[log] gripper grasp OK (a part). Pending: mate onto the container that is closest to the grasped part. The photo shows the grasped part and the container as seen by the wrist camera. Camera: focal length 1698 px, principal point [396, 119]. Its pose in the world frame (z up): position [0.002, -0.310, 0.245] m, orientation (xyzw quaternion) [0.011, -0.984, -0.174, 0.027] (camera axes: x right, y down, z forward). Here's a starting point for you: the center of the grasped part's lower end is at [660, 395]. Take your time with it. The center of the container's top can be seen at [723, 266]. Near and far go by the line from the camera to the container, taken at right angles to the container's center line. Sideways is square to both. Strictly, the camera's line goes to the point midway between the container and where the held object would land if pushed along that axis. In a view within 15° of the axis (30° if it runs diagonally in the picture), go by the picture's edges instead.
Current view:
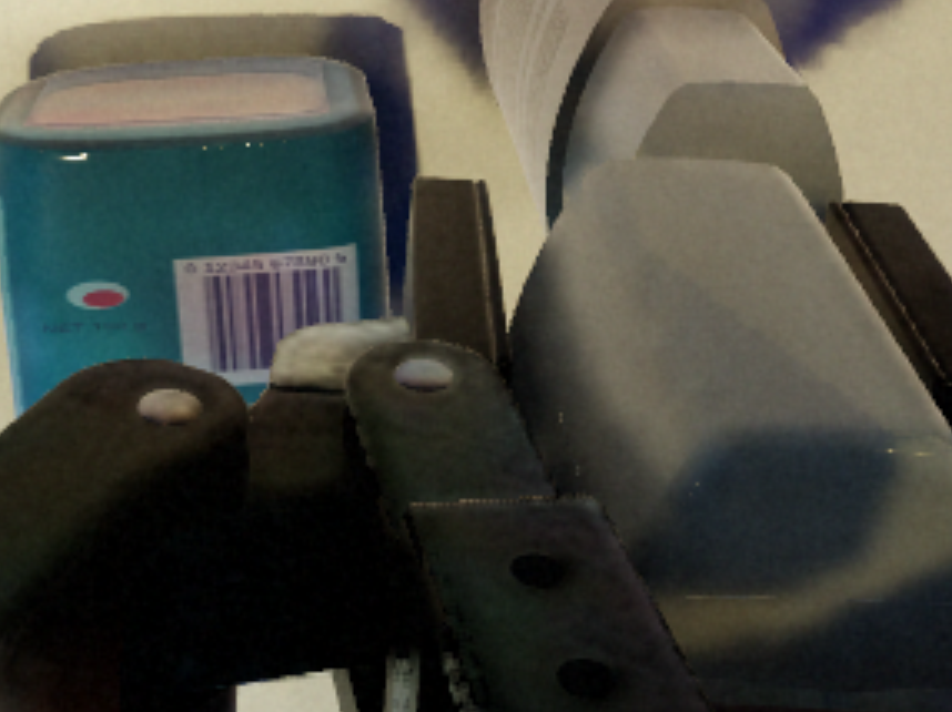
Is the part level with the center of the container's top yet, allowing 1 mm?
No
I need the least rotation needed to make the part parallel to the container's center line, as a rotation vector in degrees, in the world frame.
[1, 0, 0]
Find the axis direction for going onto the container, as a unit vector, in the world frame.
[0.00, 0.00, -1.00]
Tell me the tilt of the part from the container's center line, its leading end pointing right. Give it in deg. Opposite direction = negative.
1
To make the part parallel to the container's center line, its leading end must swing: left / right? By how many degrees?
Left, 1 deg
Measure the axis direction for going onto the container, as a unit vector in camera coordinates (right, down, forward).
[-0.05, -0.34, 0.94]
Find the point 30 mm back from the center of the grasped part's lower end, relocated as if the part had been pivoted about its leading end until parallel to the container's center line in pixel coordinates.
[743, 604]
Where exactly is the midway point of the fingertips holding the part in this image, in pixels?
[645, 276]
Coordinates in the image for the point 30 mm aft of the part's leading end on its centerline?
[739, 612]
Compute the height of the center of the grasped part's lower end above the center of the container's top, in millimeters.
26 mm
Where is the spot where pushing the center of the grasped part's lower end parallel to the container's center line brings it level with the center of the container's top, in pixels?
[610, 270]
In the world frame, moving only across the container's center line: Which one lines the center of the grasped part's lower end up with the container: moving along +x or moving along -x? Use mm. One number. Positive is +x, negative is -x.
-12
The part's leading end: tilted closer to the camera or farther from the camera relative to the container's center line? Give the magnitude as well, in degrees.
Closer, 1 deg
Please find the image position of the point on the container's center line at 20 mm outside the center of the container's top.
[774, 358]
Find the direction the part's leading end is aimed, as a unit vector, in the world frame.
[-0.01, -0.02, -1.00]
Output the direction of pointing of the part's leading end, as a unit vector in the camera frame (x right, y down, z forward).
[-0.04, -0.36, 0.93]
